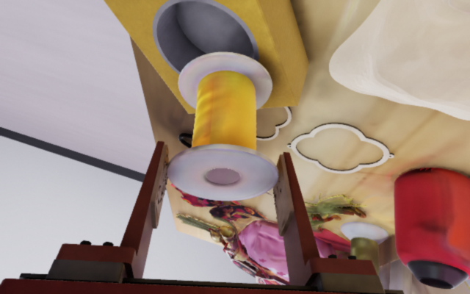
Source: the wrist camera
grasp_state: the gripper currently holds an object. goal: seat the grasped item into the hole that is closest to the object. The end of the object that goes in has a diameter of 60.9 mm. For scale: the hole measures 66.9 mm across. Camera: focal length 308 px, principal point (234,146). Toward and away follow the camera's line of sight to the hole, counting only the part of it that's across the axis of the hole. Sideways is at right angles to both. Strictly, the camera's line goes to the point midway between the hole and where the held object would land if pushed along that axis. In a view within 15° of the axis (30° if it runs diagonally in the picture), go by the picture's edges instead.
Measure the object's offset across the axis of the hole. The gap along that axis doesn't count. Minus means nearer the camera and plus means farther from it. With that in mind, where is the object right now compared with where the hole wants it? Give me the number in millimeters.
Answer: +5.6 mm
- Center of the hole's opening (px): (204,49)
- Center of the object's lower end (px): (225,87)
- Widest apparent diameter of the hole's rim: 106 px
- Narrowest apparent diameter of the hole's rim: 75 px

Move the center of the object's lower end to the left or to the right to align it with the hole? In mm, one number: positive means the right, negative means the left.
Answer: -22.6

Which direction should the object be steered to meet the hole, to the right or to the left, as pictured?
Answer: It should be steered to the left.
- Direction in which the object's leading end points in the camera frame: [0.03, -0.85, 0.52]
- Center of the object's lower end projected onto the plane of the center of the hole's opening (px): (232,71)
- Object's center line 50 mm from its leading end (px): (221,153)

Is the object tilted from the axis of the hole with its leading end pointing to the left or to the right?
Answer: Left

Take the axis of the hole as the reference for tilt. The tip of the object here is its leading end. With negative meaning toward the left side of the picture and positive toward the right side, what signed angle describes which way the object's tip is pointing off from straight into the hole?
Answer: -15°
